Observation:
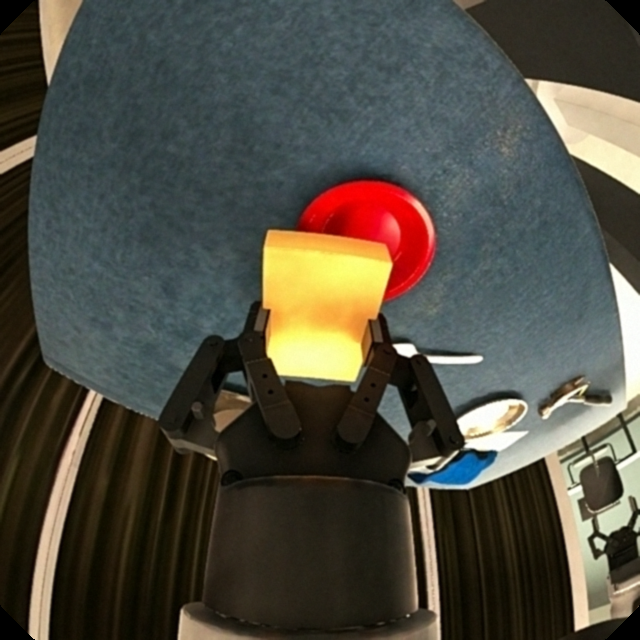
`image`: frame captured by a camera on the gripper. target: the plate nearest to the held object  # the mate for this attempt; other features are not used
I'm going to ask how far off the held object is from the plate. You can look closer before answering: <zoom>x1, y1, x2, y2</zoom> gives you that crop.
<zoom>140, 60, 520, 440</zoom>
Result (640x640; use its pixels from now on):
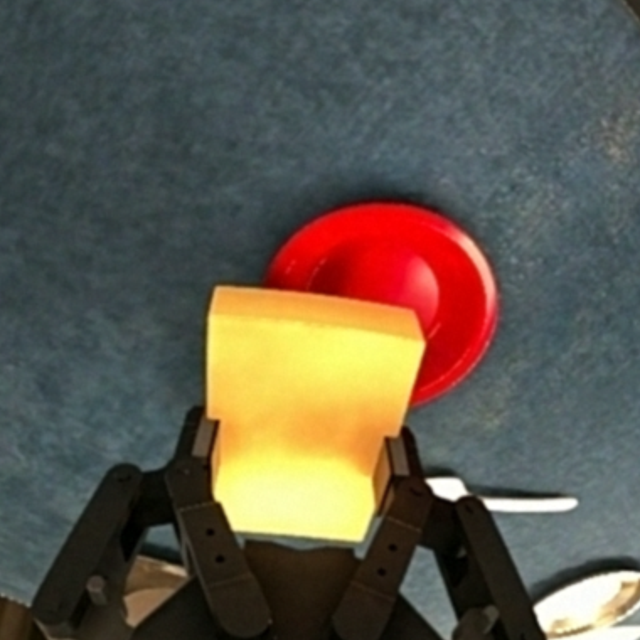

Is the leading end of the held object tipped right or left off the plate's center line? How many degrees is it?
Left, 0.1 degrees

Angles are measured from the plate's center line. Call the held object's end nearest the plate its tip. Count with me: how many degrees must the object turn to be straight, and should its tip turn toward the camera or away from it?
3.5 degrees, toward the camera.

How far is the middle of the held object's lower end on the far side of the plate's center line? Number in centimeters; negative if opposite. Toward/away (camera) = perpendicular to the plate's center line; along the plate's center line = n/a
2.6

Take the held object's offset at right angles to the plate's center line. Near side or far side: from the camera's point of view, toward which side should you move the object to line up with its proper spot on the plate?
Near side
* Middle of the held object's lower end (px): [301, 411]
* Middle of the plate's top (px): [380, 319]
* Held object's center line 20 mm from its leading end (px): [300, 444]
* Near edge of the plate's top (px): [375, 202]
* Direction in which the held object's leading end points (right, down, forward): [0.02, -0.65, 0.76]
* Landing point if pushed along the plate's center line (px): [302, 378]
